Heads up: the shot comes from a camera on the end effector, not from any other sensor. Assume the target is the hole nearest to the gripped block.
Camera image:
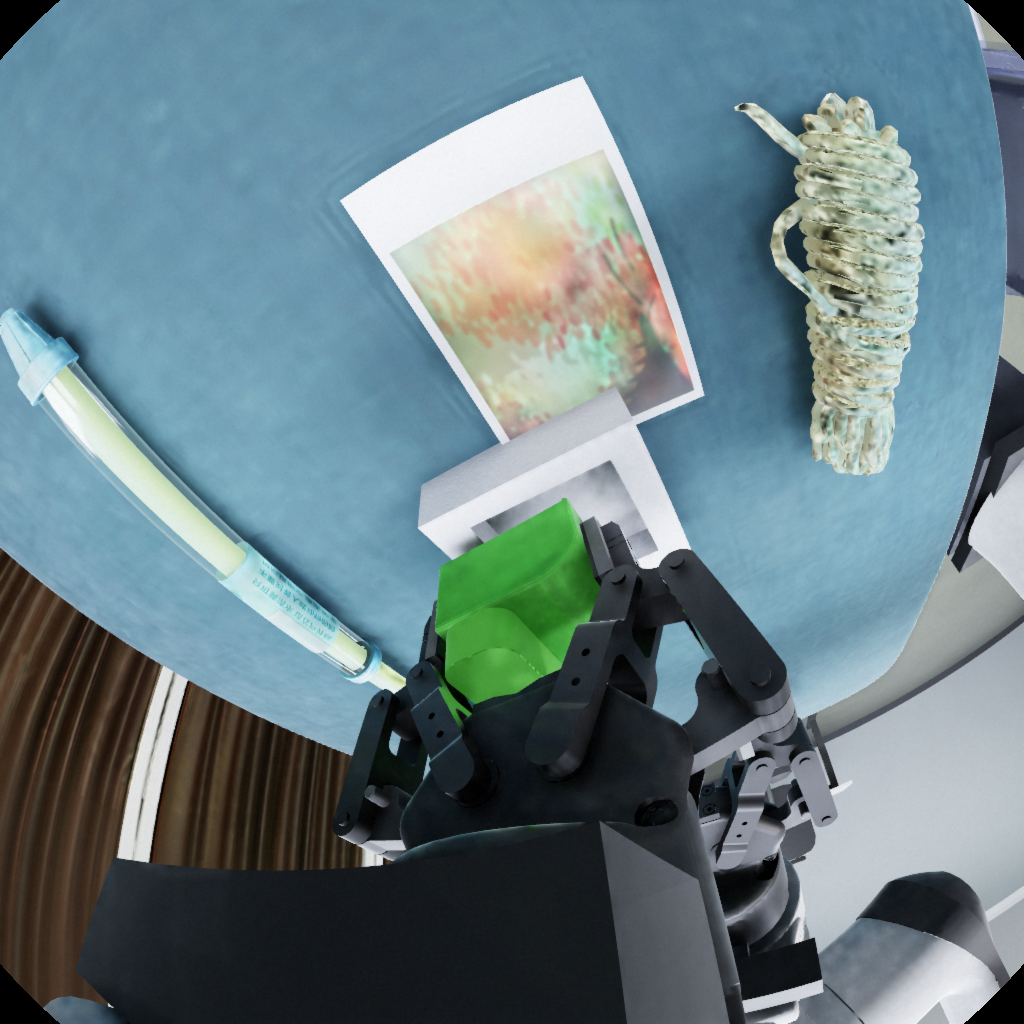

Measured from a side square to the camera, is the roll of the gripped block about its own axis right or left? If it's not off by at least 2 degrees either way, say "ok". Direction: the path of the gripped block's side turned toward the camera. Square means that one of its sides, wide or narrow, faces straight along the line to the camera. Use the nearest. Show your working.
Across its leading end, its midline runs from (479, 610) to (600, 548)
Square to the camera, that would run from (468, 591) to (606, 568)
So it's rolled about 23° left
Answer: Left

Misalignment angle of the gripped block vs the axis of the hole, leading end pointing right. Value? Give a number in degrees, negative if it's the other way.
-1

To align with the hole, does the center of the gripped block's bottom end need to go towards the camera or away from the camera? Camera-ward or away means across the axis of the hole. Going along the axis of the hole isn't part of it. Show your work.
Leading end at (537, 580), hole at (571, 540)
Gap along the axis ≈ 13.5 mm
Pushed straight in, it lands at (534, 557)
Its miss has a component of 10.5 px away from the camera
Scale that way ≈ 1.43 px/mm
Offset = 10.5 / 1.43 = 7.3 mm
Answer: Towards

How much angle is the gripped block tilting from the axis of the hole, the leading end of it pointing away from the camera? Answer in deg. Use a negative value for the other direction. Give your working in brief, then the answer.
Leading end at (537, 580)
30 mm back along its center line: (545, 629)
If it were straight, that would be at (546, 638)
The difference has a component of 7.5 px towards the camera
At about 1.27 px/mm, that's 7.5 / 1.27 = 5.9 mm
Its rear end leans asin(5.9 / 30) = 11° that way, so its leading end points away from the camera
Answer: +11

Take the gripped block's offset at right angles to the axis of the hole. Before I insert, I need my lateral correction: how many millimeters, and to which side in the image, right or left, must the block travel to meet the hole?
18.2 mm, right

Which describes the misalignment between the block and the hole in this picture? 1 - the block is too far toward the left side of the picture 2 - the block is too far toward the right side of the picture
1

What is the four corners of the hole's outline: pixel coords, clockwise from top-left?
(469, 527), (610, 459), (658, 550), (541, 600)

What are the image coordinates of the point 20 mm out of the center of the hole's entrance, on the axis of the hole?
(579, 574)

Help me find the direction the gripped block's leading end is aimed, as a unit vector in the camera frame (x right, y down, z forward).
[-0.06, -0.53, 0.84]

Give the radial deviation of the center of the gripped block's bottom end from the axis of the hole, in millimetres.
19.6

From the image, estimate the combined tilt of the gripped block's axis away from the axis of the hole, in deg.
11
